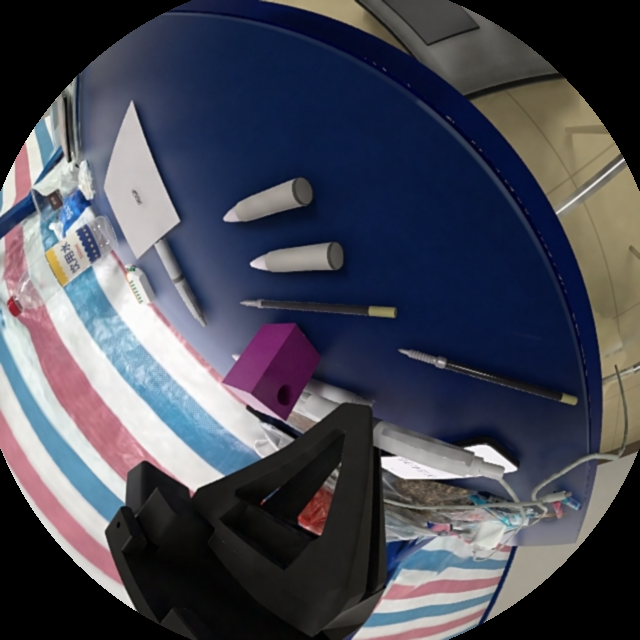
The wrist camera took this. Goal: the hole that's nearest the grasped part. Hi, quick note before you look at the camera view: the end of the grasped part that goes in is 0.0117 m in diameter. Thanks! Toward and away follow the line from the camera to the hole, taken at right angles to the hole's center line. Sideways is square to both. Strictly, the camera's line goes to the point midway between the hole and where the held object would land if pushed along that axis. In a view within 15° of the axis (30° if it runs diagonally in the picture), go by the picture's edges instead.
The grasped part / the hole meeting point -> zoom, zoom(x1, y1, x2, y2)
zoom(240, 330, 340, 430)
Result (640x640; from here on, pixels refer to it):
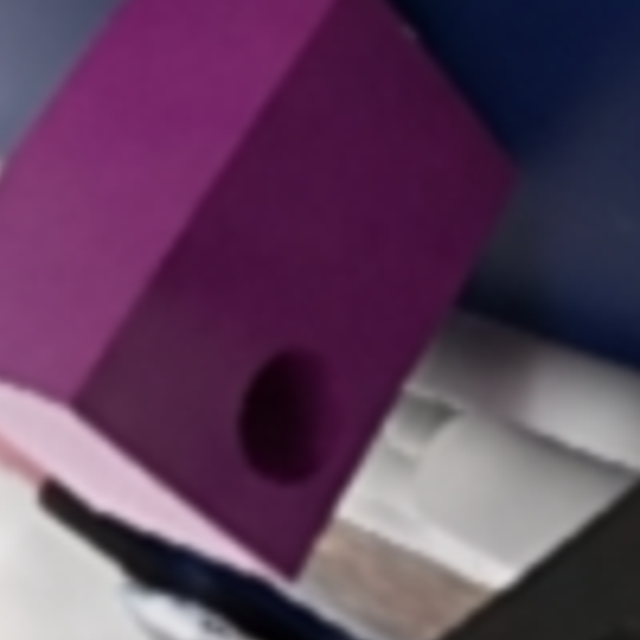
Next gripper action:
Tilt the grasped part's back end 8 degrees up in the image and 3 degrees away from the camera, pivoting on its leading end. Move the grasped part 0.9 mm up in the image and 1.9 mm towards the camera. Then guide it straight in.
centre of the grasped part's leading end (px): [465, 473]
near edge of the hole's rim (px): [241, 402]
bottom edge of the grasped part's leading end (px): [441, 536]
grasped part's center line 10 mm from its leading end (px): [550, 513]
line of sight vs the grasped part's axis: 48 degrees
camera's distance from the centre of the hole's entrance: 14.1 cm
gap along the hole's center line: 19.6 mm
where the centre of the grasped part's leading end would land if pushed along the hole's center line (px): [305, 430]
